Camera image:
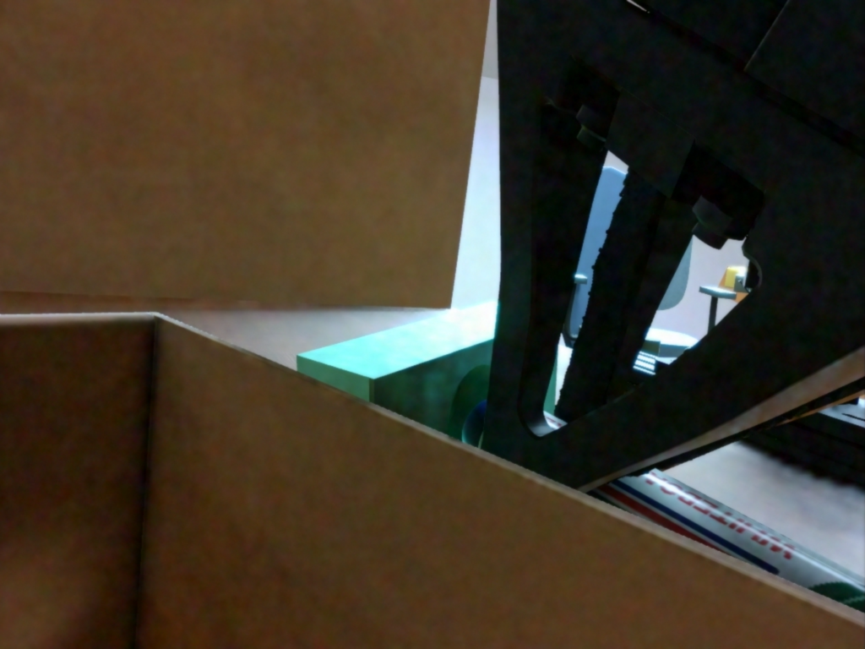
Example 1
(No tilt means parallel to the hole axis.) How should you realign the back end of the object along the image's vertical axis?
Tilt it up
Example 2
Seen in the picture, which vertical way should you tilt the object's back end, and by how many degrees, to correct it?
Up, 9°
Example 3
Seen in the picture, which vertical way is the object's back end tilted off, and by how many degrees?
Down, 9°
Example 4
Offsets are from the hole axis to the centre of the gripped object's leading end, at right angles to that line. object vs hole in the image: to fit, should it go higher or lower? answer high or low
high
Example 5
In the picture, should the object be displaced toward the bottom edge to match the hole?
No
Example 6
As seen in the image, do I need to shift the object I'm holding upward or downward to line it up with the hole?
upward
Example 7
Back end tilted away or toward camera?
toward
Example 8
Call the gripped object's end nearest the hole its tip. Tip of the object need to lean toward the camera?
Yes
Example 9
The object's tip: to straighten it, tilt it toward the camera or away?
Toward, by 9°.
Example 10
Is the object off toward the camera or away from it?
away
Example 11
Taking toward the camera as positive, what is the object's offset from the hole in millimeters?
-0.8 mm
